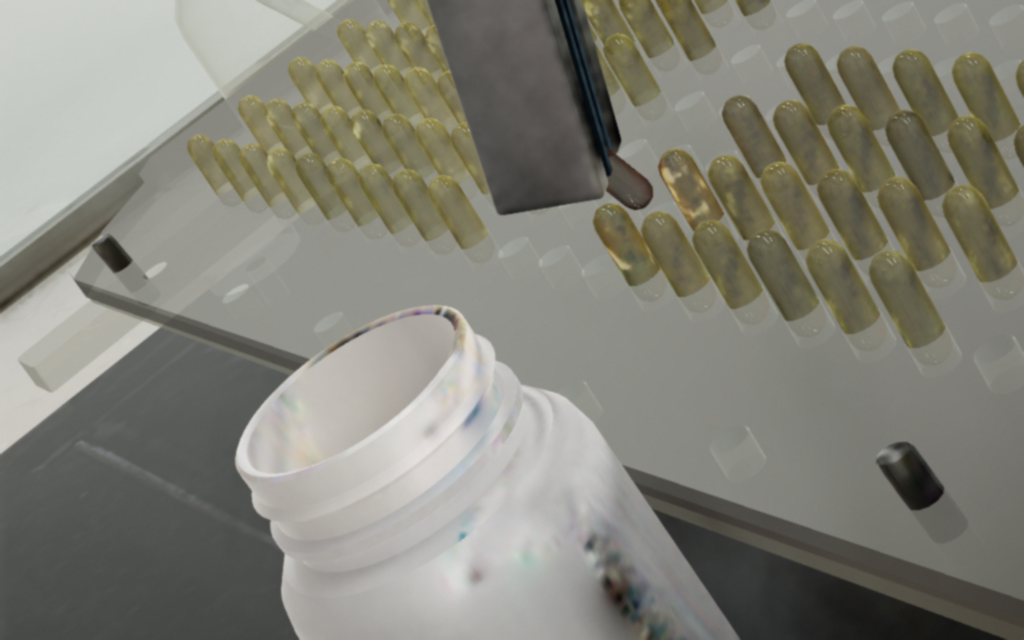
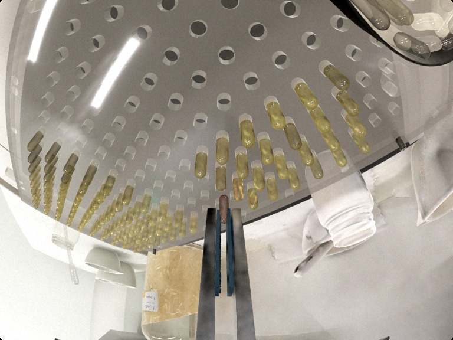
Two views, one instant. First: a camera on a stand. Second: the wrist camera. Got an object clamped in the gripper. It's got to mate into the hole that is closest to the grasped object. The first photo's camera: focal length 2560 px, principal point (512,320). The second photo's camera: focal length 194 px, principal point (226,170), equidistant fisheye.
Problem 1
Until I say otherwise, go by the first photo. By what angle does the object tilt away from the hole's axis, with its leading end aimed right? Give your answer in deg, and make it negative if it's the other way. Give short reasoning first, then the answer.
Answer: Leading end at (649,203)
10 mm back along its center line: (605,168)
If it were straight, that would be at (621,157)
The difference has a component of 19.8 px left
At about 5.78 px/mm, that's 19.8 / 5.78 = 3.4 mm
Its tail end leans asin(3.4 / 10) = 20° that way, so its leading end points right
So: 20
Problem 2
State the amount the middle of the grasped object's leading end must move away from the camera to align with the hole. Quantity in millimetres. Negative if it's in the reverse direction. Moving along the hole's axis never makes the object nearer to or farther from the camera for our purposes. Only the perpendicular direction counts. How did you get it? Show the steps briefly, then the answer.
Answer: The first photo: leading end at (649,203), hole at (659,212)
The second photo: leading end at (223,194), hole at (220,190)
Let g be the gap along the axis, d the offset away from the first photo's camera, and s the offset to the right in the first photo
s ≈ -0.8 mm
In the first photo it looks 2.3 mm out along the axis: 0.93 g + 0.38 d = 2.3
In the second photo it looks 2.6 mm across the axis (right is positive): -0.94 d - 0.34 s = 2.6
Solving: g = 3.5 mm, d = -2.5 mm
So: 2.5
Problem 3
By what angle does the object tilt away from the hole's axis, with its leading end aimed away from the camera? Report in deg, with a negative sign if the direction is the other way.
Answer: -8
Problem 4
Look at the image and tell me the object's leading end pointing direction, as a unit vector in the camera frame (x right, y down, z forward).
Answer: [0.77, 0.60, 0.22]
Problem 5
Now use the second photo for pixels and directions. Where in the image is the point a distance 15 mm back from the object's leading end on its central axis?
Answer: (224,216)
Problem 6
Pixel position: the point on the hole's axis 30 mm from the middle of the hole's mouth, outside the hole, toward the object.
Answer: (220,231)
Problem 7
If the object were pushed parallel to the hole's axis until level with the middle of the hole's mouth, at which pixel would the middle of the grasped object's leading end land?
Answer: (223,190)
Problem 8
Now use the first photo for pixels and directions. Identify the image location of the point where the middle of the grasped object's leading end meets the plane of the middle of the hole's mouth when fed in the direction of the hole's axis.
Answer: (658,219)
